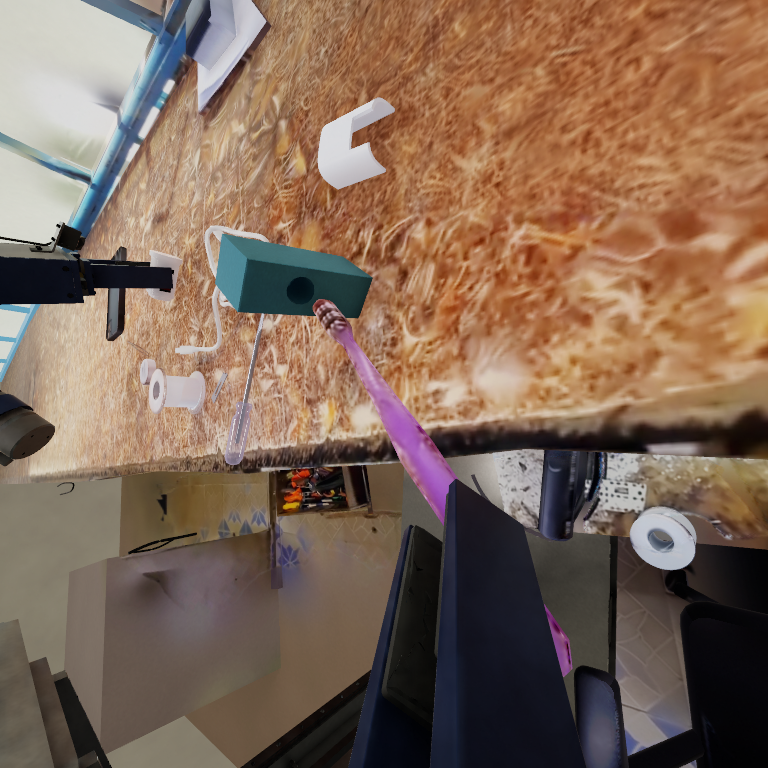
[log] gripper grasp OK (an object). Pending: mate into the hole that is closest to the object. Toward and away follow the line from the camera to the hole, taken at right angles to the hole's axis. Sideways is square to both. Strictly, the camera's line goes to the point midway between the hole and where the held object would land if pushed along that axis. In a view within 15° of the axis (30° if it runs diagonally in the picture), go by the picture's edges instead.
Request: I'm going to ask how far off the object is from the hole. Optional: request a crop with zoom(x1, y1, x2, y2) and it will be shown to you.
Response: zoom(280, 230, 410, 360)
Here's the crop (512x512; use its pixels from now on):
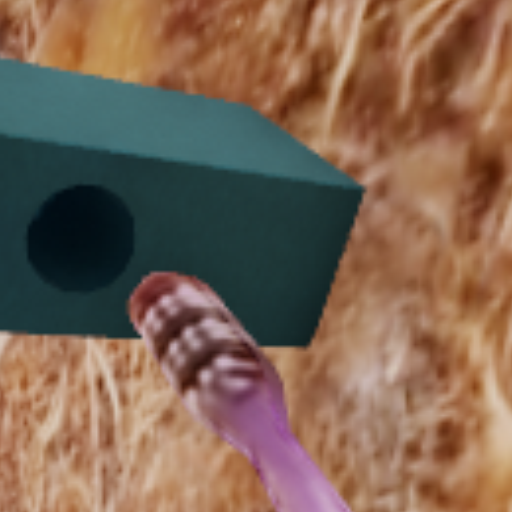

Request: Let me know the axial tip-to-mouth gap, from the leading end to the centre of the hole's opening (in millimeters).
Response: 24.9 mm

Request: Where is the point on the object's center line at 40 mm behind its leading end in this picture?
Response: (273, 457)

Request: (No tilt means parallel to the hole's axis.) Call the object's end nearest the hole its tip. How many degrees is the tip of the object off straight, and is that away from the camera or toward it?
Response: 3°, away from the camera

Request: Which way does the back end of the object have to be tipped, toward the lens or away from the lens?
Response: Away from the lens

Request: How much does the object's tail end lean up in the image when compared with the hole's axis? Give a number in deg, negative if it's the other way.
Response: -9

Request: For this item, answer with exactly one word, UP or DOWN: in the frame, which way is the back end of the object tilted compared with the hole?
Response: DOWN

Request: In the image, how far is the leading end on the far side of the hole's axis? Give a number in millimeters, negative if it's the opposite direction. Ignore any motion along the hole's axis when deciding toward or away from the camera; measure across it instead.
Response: -2.6

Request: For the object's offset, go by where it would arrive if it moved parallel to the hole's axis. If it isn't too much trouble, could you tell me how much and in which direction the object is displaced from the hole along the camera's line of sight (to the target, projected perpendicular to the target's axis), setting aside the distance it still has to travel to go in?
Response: 2.6 mm toward the camera

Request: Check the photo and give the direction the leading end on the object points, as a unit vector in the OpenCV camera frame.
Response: [-0.46, -0.66, 0.60]

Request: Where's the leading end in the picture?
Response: (162, 291)

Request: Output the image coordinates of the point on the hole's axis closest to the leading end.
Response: (160, 314)

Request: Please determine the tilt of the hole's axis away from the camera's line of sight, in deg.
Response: 37 degrees

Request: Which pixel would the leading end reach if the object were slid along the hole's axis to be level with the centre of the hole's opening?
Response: (83, 219)

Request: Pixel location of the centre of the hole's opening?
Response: (81, 241)
